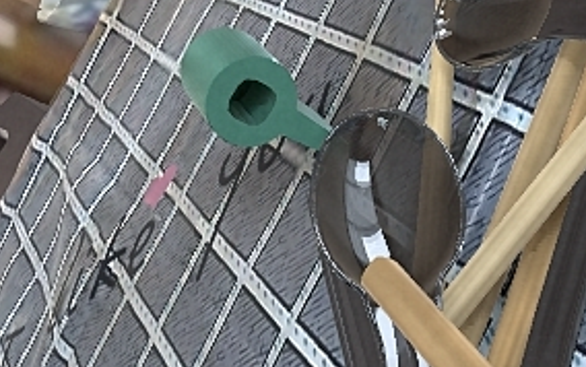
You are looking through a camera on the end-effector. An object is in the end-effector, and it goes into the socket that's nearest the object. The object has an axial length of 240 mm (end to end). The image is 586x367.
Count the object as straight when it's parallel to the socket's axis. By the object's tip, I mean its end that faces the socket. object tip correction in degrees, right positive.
3

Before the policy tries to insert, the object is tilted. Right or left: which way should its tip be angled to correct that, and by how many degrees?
Right, 3 degrees

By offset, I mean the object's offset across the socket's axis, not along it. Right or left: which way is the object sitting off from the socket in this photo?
left

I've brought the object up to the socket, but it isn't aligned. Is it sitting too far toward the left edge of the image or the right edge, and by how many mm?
The left edge, 5 mm

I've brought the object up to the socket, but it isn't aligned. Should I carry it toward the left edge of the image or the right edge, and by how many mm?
The right edge, 5 mm

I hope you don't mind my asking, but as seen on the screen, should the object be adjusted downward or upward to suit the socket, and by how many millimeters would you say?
Downward, 2 mm

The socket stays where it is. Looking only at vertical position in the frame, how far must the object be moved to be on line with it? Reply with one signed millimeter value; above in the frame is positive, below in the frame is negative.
-2 mm

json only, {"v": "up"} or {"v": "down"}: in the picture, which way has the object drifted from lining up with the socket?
{"v": "up"}

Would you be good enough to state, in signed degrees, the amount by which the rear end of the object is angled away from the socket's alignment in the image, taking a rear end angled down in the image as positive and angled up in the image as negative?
+4°

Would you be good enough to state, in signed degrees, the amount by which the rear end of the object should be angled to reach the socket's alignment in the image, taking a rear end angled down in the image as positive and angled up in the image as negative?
-4°
